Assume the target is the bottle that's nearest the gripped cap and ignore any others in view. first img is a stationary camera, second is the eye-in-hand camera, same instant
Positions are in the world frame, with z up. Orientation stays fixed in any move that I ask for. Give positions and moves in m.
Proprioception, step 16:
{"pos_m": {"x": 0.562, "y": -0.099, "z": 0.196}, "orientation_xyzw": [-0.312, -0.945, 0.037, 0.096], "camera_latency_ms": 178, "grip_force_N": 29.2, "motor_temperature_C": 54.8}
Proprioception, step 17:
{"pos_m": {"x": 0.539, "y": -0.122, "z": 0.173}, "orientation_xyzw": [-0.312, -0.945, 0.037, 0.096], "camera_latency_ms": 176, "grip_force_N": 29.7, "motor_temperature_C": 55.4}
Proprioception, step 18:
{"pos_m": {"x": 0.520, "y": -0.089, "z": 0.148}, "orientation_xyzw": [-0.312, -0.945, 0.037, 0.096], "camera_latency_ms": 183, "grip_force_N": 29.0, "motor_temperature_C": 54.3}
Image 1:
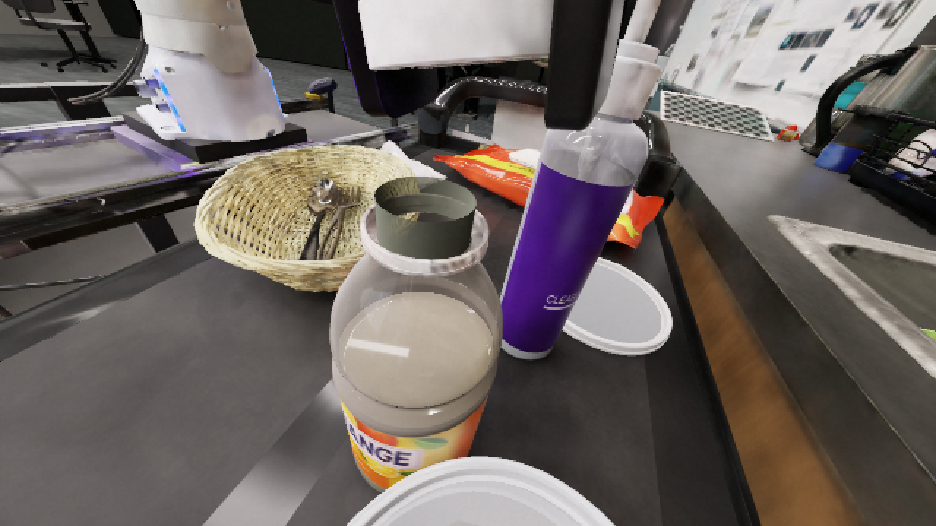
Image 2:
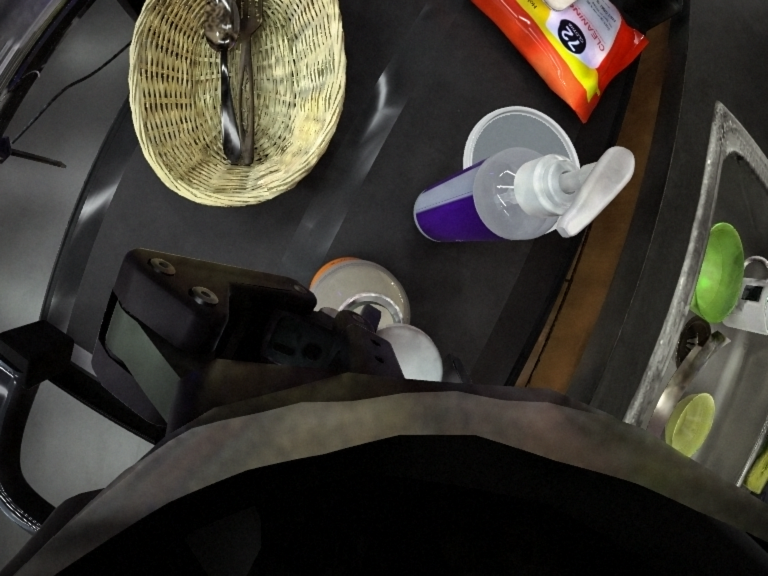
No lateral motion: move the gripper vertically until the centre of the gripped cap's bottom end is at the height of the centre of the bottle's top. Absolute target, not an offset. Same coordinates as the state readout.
{"x": 0.520, "y": -0.089, "z": 0.111}
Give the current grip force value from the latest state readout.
29.0 N
